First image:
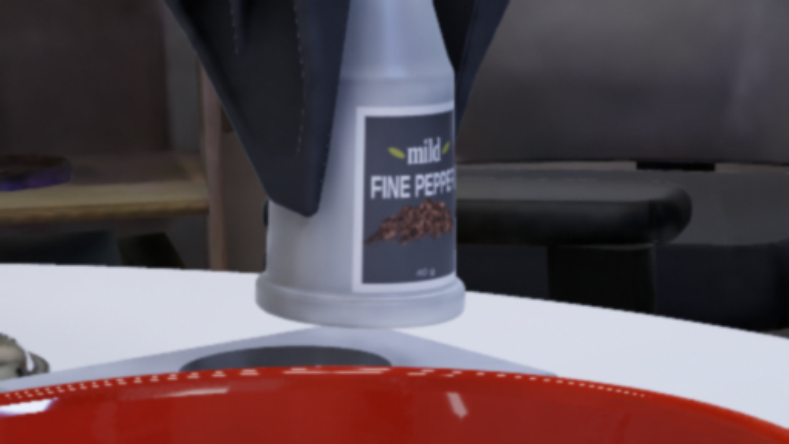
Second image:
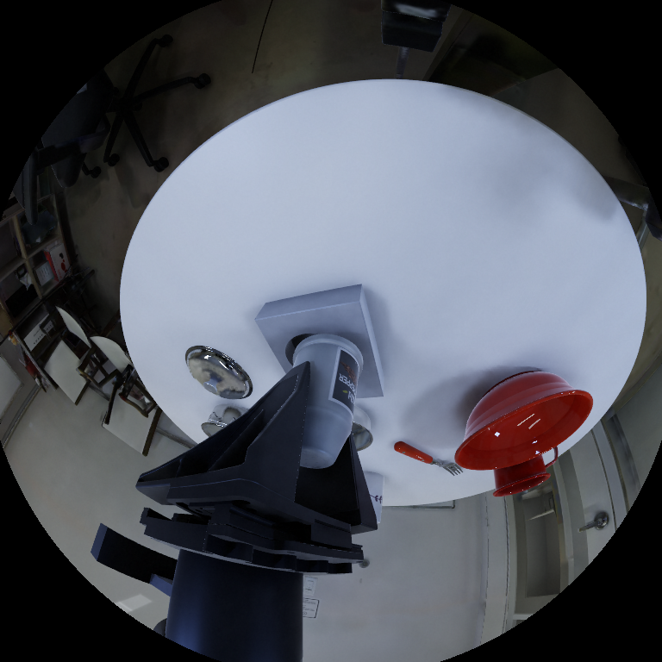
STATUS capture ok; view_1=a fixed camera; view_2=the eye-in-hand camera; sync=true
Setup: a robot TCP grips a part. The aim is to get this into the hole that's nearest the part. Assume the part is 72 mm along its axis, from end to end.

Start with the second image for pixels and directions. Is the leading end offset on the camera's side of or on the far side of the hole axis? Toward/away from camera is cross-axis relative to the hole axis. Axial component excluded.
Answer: Camera's side
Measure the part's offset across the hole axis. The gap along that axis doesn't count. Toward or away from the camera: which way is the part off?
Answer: Toward the camera
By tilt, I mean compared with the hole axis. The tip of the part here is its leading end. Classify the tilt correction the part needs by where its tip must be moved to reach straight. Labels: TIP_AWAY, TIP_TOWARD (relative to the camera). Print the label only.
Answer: TIP_TOWARD
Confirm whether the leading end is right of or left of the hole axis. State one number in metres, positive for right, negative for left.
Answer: 0.0093
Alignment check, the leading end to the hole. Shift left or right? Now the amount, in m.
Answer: Left, 0.0093 m
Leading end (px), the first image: [359, 308]
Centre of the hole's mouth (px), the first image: [284, 369]
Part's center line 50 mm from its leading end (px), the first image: [366, 79]
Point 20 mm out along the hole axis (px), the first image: [281, 280]
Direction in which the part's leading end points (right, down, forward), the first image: [-0.03, 0.99, 0.17]
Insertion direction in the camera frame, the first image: [0.03, 0.99, 0.17]
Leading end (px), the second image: [328, 360]
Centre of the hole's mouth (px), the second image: [315, 357]
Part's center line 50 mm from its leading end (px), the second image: [314, 422]
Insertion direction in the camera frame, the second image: [0.16, -0.63, 0.76]
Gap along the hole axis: 0.0147 m
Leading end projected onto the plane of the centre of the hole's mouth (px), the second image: [331, 345]
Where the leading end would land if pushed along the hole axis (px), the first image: [362, 374]
